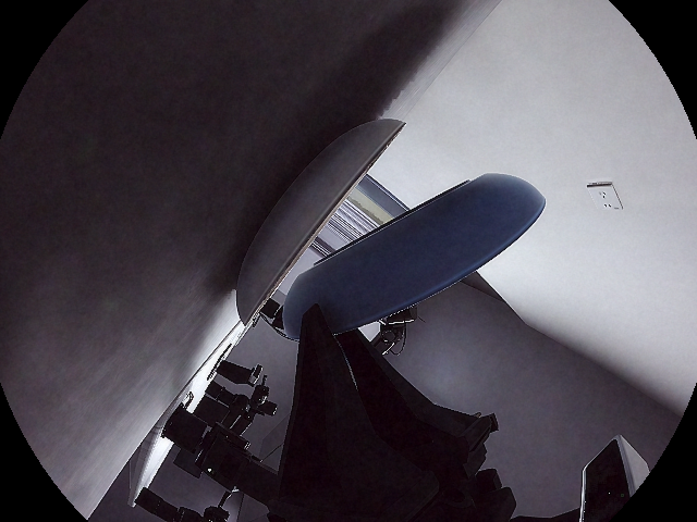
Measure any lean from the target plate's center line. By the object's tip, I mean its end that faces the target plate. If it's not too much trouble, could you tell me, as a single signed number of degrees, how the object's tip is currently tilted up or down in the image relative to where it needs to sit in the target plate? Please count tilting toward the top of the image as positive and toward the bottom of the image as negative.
+23°
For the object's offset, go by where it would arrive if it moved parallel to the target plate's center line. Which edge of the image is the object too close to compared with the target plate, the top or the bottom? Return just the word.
top
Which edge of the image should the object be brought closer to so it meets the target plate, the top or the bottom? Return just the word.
bottom
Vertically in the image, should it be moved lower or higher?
Lower
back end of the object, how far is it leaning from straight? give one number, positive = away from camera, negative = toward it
-9°
